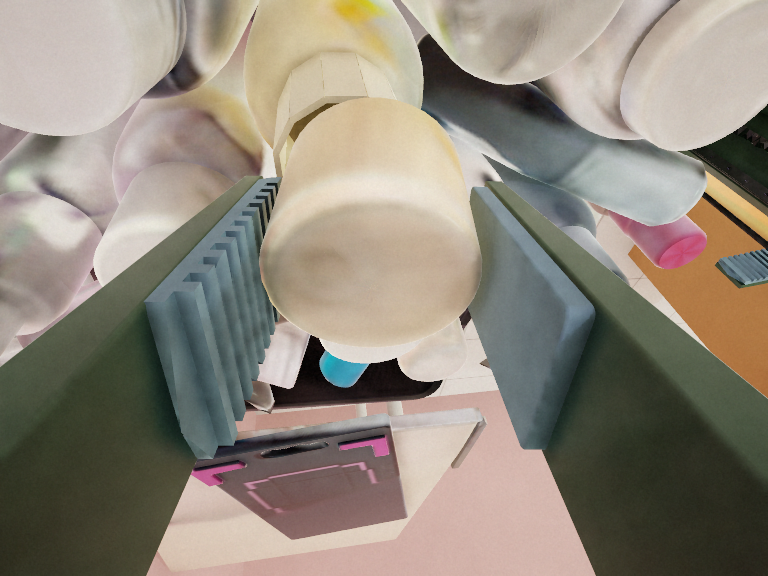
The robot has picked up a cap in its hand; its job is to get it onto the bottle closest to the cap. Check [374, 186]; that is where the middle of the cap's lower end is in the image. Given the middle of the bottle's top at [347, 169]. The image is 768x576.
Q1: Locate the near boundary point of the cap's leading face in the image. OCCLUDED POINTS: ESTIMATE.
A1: [360, 96]

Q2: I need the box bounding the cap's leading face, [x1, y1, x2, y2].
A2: [287, 96, 461, 251]

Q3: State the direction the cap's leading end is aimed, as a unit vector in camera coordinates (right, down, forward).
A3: [-0.01, -0.72, 0.69]

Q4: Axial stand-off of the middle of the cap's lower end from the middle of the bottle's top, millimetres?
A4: 5.4 mm

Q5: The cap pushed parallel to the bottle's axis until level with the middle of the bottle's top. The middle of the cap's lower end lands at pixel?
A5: [372, 174]

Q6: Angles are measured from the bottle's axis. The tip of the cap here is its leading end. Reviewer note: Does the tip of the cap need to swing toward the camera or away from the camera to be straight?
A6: The tip needs to swing 1.6° toward the camera.

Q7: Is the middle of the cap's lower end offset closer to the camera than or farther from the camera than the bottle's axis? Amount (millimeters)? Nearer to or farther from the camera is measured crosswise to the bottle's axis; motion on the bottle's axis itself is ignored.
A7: farther, 2.3 mm

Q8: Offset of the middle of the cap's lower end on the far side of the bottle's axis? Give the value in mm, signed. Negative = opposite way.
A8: +2.3

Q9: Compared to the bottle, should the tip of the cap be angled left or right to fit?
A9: Left.

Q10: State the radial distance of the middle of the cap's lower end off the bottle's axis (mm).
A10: 6.0 mm
